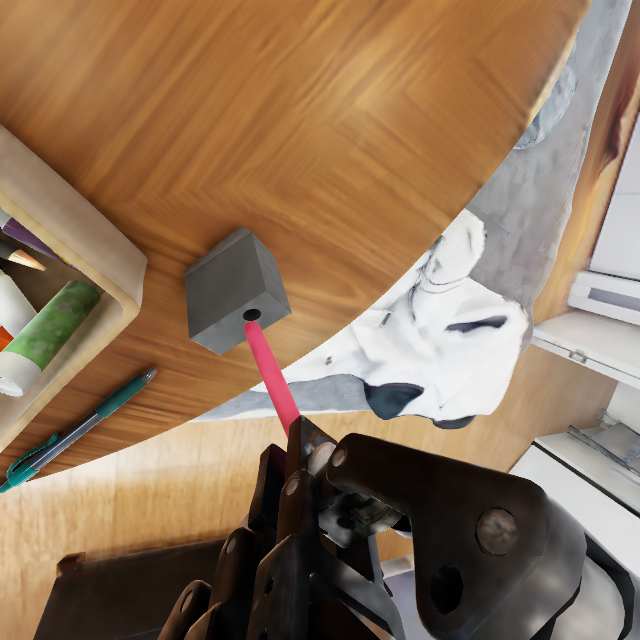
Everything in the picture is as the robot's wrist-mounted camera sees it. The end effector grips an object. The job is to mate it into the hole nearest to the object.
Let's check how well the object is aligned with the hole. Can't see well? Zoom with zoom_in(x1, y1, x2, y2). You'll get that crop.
zoom_in(180, 290, 280, 390)
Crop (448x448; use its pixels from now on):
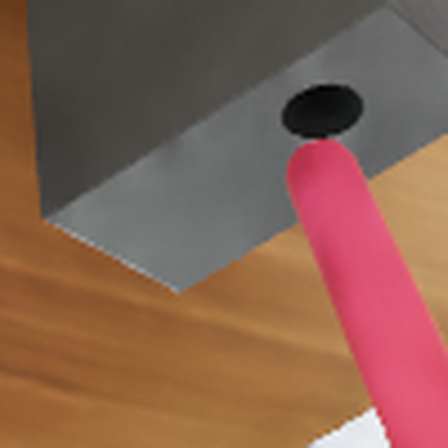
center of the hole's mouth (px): [322, 112]
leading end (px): [314, 158]
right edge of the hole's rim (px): [363, 104]
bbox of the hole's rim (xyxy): [281, 84, 363, 139]
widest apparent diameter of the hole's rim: 84 px
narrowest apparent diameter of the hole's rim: 53 px
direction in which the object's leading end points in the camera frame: [-0.41, -0.64, 0.65]
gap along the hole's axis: 9.1 mm
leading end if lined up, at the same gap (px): [334, 166]
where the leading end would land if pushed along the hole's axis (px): [303, 103]
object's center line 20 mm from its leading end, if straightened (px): [342, 290]
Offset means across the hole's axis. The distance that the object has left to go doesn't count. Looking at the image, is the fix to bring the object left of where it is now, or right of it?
The fix is to bring it right.
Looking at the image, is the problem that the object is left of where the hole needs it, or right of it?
It's left of it.
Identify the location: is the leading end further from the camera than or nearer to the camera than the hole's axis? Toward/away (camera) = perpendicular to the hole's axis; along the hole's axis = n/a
nearer
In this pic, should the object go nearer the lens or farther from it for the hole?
Farther
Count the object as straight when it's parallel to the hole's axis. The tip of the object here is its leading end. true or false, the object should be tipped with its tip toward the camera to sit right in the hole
true
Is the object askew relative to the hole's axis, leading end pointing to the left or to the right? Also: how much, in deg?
8 deg left
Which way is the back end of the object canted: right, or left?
It's canted right.
